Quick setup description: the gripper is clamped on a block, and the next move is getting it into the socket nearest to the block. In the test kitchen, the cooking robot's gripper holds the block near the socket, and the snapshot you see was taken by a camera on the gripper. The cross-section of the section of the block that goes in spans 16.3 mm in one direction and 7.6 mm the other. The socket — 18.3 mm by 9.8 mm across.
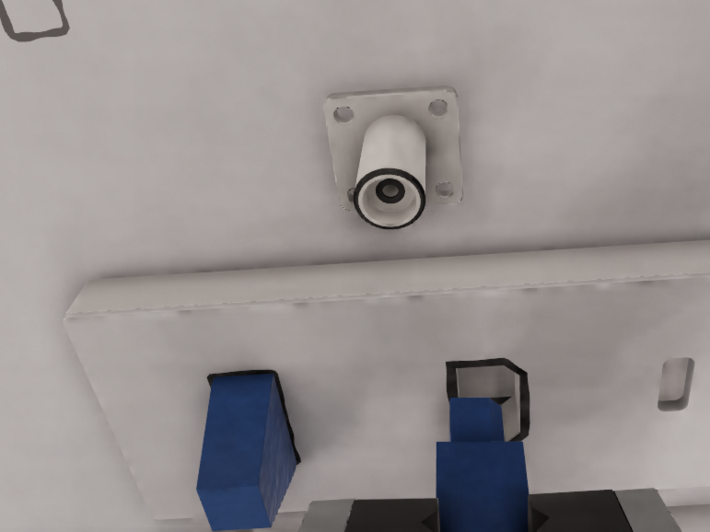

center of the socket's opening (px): (489, 407)
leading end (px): (474, 431)
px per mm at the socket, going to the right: 6.3
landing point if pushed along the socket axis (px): (472, 406)
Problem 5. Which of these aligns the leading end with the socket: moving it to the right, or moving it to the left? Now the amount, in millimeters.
right, 2.7 mm
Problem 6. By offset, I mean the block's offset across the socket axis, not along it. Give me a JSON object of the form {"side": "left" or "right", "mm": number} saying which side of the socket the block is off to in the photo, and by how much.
{"side": "left", "mm": 2.7}
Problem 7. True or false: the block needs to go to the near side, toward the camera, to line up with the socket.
False
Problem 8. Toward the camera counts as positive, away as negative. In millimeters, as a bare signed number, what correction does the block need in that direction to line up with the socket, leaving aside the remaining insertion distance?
-0.7
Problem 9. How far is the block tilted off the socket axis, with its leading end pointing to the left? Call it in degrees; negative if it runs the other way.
-1
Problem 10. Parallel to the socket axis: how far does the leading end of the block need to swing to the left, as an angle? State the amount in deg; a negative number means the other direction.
+1
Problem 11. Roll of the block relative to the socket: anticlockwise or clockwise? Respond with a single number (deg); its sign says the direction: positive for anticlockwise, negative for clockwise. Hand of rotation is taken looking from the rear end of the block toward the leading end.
-4
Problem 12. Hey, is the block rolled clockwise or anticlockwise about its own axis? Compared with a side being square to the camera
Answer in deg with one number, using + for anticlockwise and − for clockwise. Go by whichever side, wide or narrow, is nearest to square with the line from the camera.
-4
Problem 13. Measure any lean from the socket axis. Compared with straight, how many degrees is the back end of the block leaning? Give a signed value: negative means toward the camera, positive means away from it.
+4°
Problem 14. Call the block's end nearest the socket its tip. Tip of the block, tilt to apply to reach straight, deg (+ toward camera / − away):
-4°
